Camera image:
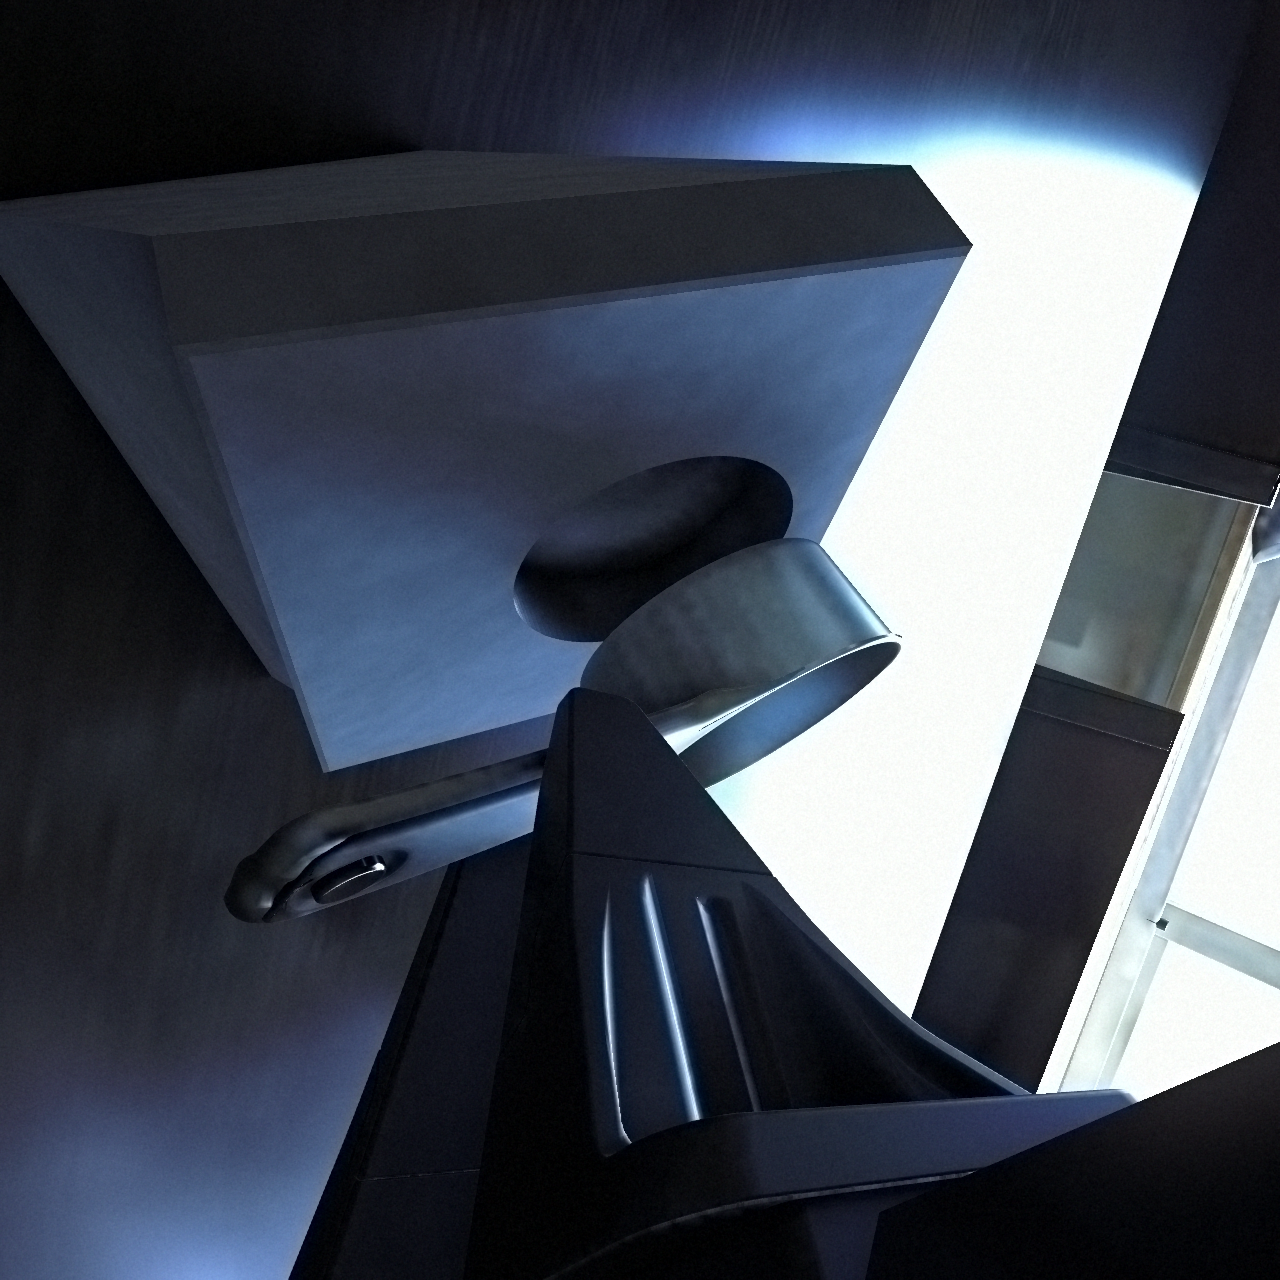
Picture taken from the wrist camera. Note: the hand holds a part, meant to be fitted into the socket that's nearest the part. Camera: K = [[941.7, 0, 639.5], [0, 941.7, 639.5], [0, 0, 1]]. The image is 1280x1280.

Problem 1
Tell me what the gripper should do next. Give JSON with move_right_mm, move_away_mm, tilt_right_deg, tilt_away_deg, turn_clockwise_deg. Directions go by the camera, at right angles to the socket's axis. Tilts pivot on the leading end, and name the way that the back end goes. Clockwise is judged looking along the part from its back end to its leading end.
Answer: {"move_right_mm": -2.7, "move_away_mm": -7.5, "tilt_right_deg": -7, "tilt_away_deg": -8, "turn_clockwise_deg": 0}
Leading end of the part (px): (699, 619)
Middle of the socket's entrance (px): (656, 559)
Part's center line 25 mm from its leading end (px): (766, 728)
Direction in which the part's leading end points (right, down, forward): [-0.48, -0.82, 0.31]
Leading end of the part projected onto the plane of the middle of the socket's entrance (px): (676, 570)
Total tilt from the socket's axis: 11 degrees
